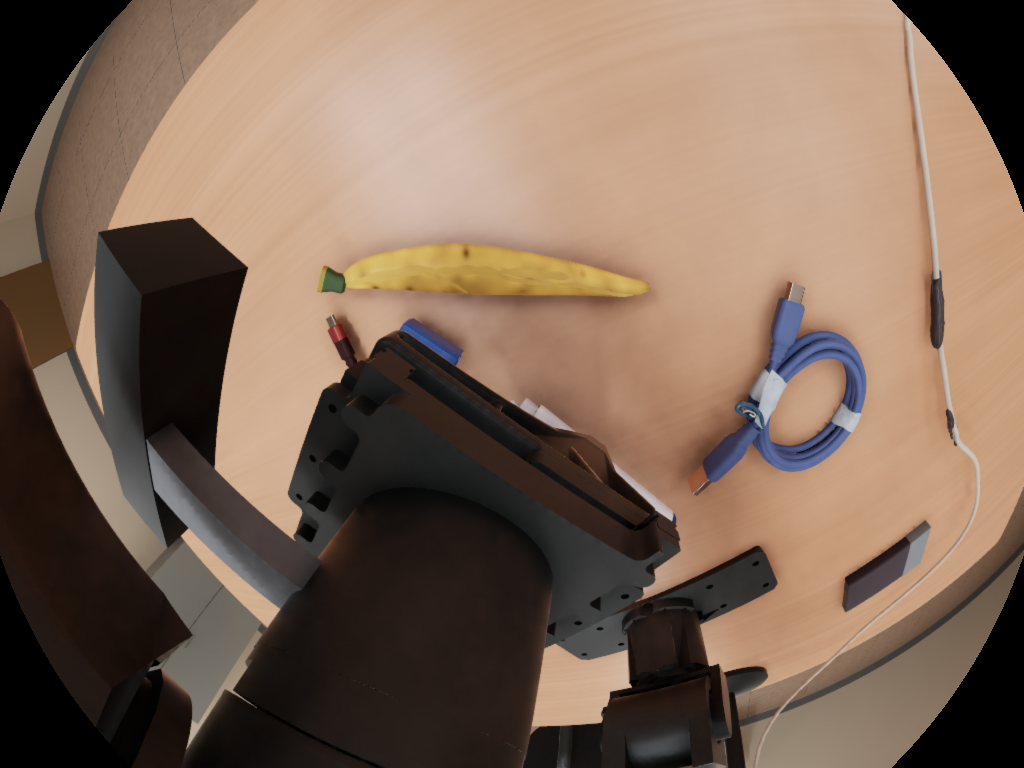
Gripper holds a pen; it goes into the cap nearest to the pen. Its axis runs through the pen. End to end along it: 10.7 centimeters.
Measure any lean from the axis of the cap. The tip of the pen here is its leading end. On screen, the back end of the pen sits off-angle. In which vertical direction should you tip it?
Up

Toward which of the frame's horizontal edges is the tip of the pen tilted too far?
Toward the top edge

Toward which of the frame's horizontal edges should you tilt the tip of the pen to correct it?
Toward the bottom edge

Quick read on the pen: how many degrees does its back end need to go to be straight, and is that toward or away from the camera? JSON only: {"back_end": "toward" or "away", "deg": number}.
{"back_end": "away", "deg": 8.4}

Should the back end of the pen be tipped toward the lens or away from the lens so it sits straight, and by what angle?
Away from the lens, 8.4°
